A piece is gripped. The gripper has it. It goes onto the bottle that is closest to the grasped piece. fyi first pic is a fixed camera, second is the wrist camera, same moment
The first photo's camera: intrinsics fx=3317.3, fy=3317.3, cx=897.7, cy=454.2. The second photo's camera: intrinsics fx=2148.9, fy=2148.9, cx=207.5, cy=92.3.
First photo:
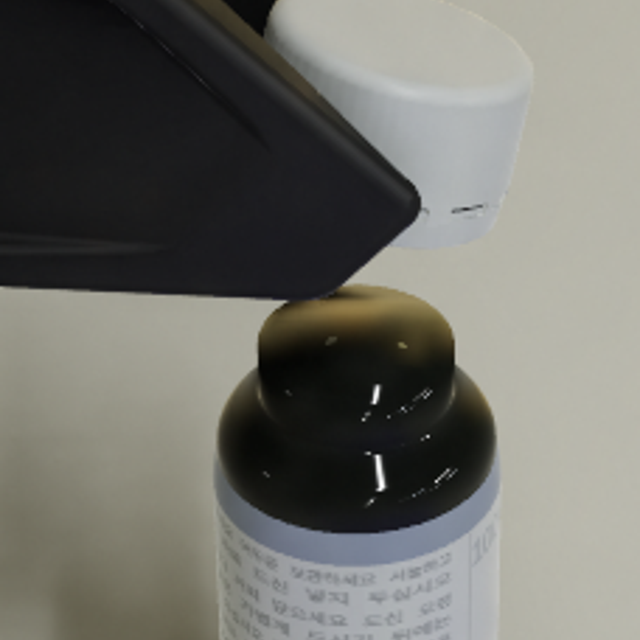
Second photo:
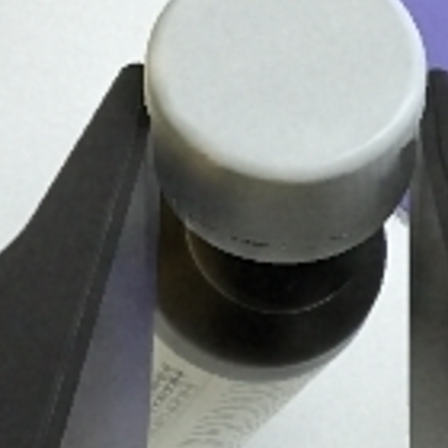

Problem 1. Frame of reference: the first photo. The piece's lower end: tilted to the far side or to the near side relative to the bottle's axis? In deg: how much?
near side, 11°
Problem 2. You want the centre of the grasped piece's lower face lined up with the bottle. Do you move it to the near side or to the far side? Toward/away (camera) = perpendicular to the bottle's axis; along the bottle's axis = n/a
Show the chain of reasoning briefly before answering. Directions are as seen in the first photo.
The first photo: lower end at (368, 188), bottle at (356, 342)
The second photo: lower end at (283, 149), bottle at (286, 209)
Let g be the gap along the axis, d the offset away from the first photo's camera, and s the offset to the right in the first photo
s ≈ 1.2 mm
In the first photo it looks 12.4 mm out along the axis: 0.79 g + 0.61 d = 12.4
In the second photo it looks 3.7 mm out along the axis: 0.37 g - 0.63 d + 0.68 s = 3.7
Solving: g = 13.2 mm, d = 3.2 mm
Answer: near side
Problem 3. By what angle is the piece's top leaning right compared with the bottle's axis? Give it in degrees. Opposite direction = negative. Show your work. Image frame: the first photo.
Lower end at (368, 188)
10 mm back along its center line: (396, 75)
If it were straight, that would be at (367, 83)
The difference has a component of 29.6 px right
At about 12.86 px/mm, that's 29.6 / 12.86 = 2.3 mm
Its top leans asin(2.3 / 10) = 13° that way, so its lower end points left
Answer: 13
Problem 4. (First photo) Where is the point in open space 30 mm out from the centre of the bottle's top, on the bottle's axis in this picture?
(351, 30)
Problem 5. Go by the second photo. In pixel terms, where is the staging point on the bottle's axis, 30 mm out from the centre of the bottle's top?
(378, 88)
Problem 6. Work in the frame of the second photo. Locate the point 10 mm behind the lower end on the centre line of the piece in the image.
(284, 81)
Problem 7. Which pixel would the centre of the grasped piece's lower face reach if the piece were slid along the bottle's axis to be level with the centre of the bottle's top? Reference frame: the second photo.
(248, 198)
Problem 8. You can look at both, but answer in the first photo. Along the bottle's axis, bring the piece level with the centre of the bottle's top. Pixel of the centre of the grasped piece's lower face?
(370, 319)
